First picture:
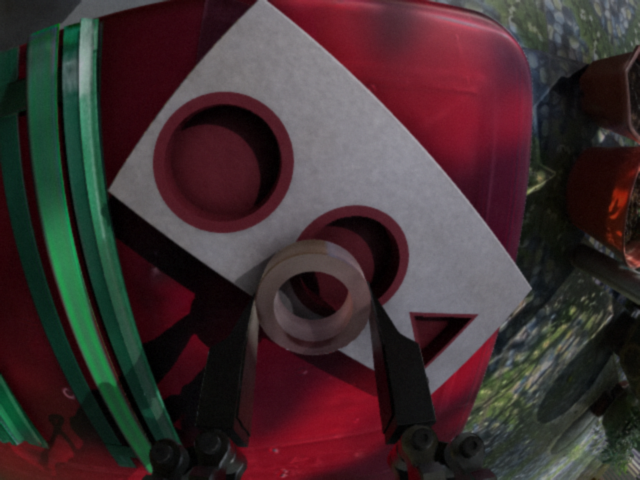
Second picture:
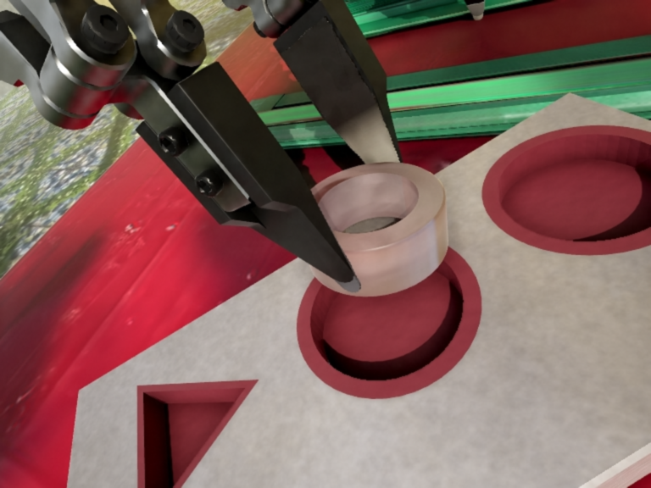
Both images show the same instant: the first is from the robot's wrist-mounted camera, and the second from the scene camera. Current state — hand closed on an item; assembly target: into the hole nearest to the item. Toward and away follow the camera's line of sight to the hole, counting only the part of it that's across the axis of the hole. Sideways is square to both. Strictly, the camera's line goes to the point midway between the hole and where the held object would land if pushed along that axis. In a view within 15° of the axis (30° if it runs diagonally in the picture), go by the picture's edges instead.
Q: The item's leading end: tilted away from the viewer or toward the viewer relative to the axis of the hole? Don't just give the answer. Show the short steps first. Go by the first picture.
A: Leading end at (313, 289)
10 mm back along its center line: (313, 300)
If it were straight, that would be at (317, 301)
The difference has a component of 3.1 px toward the viewer
At about 2.26 px/mm, that's 3.1 / 2.26 = 1.4 mm
Its back end leans asin(1.4 / 10) = 8° that way, so its leading end points away from the viewer
So: away
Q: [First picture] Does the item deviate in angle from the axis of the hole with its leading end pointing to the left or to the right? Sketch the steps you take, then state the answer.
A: Leading end at (313, 289)
10 mm back along its center line: (313, 300)
If it were straight, that would be at (317, 301)
The difference has a component of 3.2 px to the left
At about 2.65 px/mm, that's 3.2 / 2.65 = 1.2 mm
Its back end leans asin(1.2 / 10) = 7° that way, so its leading end points to the right
So: right
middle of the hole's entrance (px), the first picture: (351, 266)
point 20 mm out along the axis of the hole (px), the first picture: (366, 288)
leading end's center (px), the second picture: (375, 245)
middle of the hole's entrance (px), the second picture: (381, 304)
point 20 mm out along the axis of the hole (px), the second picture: (359, 261)
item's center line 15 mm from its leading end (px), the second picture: (367, 205)
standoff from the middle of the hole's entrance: 4.7 mm
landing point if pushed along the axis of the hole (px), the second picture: (380, 254)
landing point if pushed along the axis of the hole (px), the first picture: (311, 283)
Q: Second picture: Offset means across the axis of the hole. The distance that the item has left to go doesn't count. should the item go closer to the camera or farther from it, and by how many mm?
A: closer to the camera, 17.3 mm
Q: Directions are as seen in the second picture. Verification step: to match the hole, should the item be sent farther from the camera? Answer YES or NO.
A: NO
